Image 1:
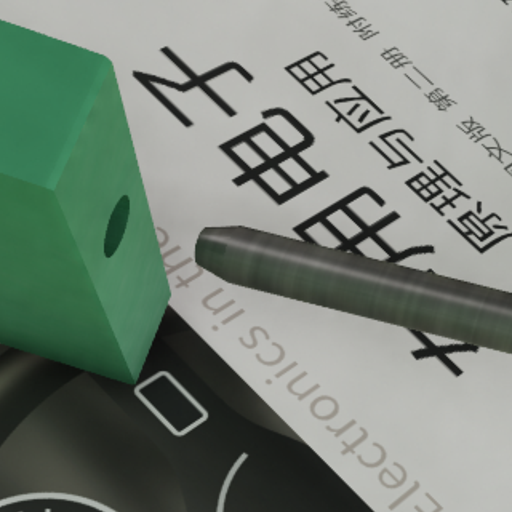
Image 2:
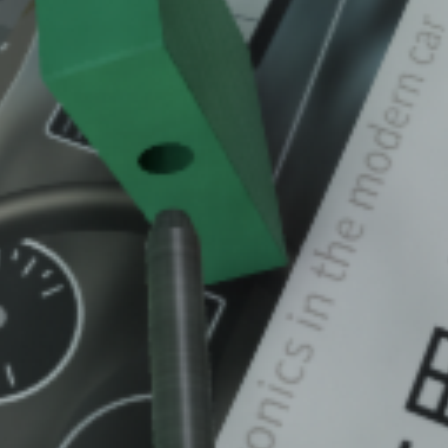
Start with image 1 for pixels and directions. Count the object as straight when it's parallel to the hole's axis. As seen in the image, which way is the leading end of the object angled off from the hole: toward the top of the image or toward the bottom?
bottom
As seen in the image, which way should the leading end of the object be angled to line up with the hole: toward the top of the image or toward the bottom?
top
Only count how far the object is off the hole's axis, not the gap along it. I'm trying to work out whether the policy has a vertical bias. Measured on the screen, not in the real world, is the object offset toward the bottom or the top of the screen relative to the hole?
Top
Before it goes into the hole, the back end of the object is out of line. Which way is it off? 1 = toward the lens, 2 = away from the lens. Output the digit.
1
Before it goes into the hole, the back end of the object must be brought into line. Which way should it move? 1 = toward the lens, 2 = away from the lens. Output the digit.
2
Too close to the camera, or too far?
Too close.
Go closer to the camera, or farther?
Farther.
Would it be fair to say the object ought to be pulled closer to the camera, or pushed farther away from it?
pushed
